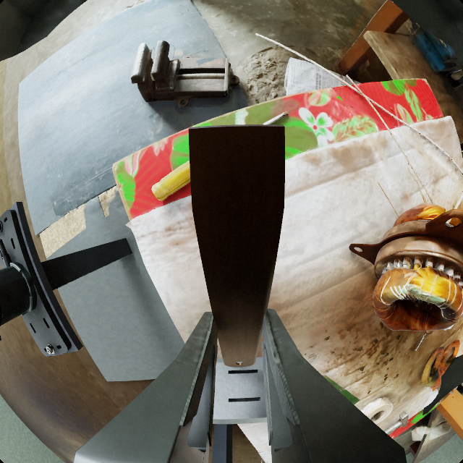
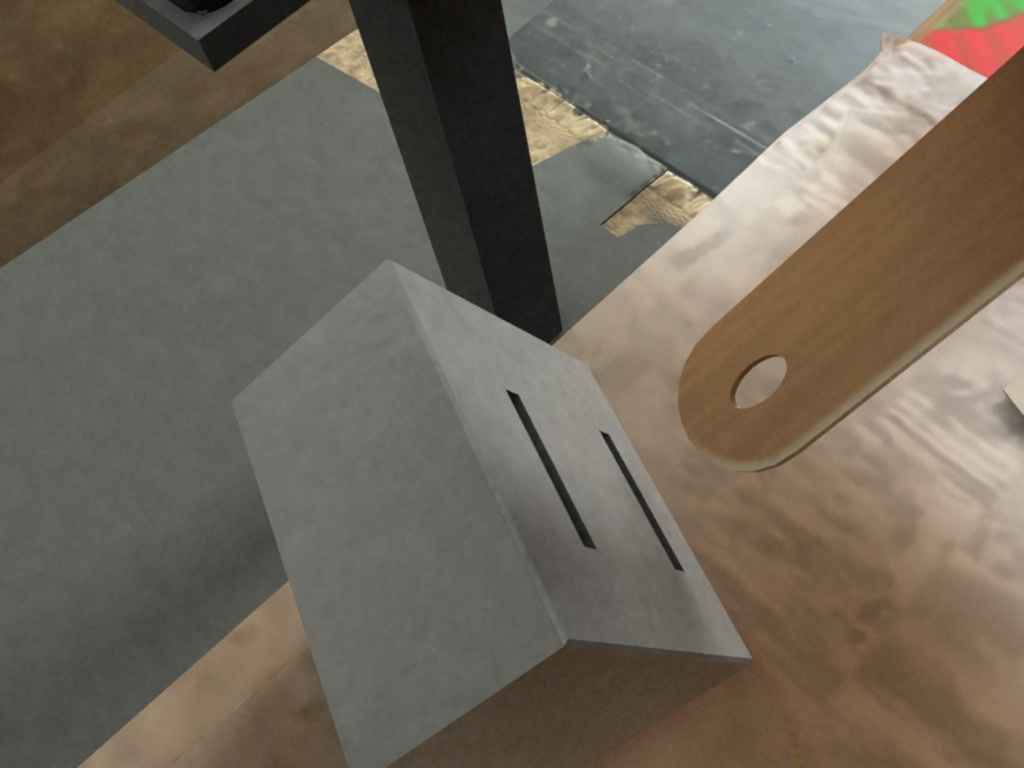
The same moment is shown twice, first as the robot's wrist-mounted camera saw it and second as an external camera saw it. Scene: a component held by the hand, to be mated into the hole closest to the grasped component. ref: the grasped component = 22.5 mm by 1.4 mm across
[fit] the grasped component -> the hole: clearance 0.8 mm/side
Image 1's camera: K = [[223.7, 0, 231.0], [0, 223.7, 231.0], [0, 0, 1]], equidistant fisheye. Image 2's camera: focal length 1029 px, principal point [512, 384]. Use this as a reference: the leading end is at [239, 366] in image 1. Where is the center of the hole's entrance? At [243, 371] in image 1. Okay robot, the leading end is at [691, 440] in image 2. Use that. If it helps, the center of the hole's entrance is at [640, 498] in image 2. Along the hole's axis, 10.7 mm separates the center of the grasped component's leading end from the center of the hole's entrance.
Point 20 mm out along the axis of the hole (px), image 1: [243, 362]
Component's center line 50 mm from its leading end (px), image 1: [239, 346]
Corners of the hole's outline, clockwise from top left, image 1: [228, 370], [258, 369], [258, 372], [228, 373]
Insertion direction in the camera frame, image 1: [0.02, 0.83, 0.55]
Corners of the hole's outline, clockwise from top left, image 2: [598, 430], [608, 434], [684, 571], [675, 569]
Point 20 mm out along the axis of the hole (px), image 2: [753, 417]
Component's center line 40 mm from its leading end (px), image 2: [921, 246]
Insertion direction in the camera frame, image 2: [-0.73, 0.59, 0.33]
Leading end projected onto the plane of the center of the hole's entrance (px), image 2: [633, 482]
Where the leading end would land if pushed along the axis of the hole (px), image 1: [239, 371]
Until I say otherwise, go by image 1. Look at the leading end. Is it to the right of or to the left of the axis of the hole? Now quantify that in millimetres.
Left, 3 mm
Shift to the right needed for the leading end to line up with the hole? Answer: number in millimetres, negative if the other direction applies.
3
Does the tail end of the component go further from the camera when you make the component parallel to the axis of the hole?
Yes
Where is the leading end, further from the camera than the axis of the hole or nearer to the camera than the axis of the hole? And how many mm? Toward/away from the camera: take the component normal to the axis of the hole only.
0 mm
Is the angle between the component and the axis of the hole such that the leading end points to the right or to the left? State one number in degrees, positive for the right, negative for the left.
0
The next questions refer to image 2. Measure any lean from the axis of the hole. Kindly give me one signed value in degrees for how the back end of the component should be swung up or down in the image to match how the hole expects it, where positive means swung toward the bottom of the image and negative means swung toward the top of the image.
+4°
